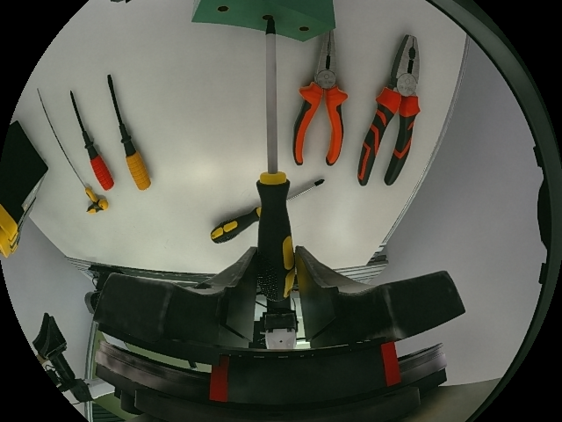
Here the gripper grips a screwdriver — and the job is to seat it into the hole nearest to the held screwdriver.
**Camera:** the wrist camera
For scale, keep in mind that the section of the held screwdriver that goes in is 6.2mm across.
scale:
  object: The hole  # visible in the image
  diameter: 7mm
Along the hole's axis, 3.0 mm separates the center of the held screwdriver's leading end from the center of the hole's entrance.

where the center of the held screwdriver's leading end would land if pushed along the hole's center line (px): (270, 14)
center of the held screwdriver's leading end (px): (270, 17)
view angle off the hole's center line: 56°
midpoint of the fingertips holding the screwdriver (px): (277, 245)
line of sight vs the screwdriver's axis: 57°
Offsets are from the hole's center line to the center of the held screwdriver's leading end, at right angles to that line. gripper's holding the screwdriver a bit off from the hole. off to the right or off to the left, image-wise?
to the right
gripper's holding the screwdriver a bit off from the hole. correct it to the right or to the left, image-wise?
to the left
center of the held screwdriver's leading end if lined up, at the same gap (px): (267, 20)
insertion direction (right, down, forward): [-0.02, -0.92, -0.39]
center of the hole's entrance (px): (267, 17)
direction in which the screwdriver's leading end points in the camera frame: [-0.01, -0.92, -0.39]
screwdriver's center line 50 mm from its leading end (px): (271, 87)
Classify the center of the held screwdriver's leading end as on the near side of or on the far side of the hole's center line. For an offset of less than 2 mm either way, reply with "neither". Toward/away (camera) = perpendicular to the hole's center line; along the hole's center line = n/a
near side
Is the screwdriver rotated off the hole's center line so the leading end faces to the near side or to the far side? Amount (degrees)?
near side, 1°
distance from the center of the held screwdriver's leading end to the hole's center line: 4.3 mm
